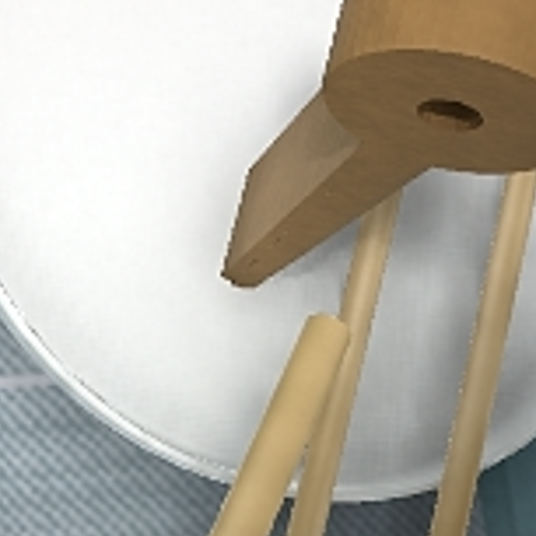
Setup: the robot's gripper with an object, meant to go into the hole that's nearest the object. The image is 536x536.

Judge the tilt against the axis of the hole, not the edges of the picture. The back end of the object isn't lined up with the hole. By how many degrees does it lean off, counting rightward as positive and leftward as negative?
-8°

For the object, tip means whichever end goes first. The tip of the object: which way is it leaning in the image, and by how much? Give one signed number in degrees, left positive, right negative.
-8°

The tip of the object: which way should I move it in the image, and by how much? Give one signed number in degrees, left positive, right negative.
8°

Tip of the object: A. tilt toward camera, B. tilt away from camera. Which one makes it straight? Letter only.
A

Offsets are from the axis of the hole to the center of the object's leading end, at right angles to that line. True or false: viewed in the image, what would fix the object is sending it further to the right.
True

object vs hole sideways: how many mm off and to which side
7 mm, left

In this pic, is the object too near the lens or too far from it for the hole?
Too near

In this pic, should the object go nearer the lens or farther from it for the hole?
Farther

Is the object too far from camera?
No
